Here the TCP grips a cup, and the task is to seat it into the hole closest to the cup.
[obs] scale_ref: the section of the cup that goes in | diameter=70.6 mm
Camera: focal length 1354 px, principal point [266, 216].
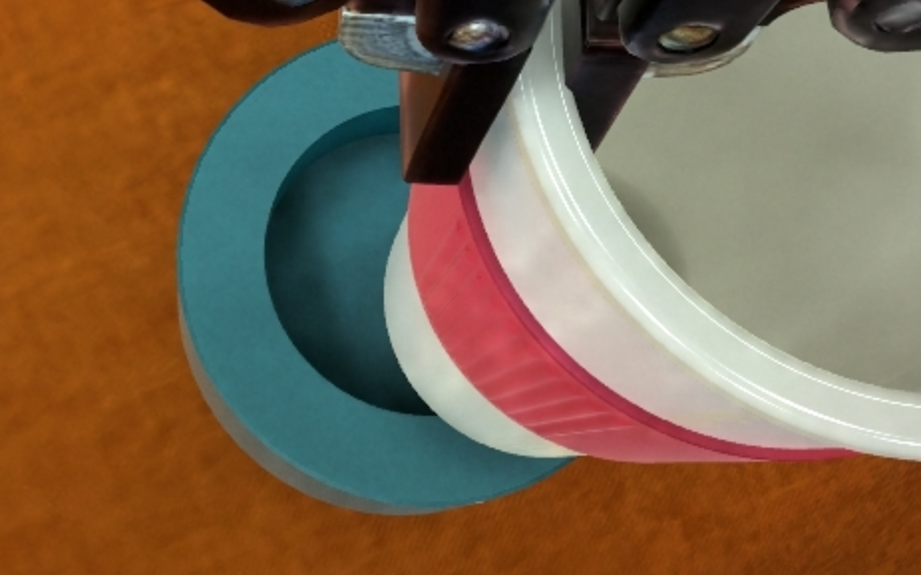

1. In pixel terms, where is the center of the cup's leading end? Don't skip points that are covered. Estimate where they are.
[536, 301]
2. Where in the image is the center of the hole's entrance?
[423, 255]
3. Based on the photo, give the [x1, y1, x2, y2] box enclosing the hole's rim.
[264, 104, 579, 415]
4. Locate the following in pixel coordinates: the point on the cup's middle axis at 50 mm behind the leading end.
[605, 251]
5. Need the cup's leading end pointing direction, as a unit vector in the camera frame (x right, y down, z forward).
[-0.06, 0.24, 0.97]
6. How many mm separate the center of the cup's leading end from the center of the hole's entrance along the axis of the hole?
2.8 mm
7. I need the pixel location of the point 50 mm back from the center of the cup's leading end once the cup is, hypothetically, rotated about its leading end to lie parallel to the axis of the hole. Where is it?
[603, 248]
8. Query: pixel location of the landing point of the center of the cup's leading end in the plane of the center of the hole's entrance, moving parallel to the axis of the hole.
[533, 303]
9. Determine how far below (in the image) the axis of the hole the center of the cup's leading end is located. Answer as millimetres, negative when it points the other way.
10.7
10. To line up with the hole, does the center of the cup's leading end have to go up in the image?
yes
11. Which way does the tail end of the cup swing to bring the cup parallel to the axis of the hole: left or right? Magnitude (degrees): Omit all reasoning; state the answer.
0 degrees
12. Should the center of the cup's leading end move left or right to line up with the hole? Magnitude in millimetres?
left, 24.4 mm
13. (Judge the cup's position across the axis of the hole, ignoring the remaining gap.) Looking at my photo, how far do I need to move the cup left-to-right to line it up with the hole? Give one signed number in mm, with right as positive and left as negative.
-24.4 mm
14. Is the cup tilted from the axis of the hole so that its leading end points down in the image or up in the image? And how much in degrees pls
up, 1 degree
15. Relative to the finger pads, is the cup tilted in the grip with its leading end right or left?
left
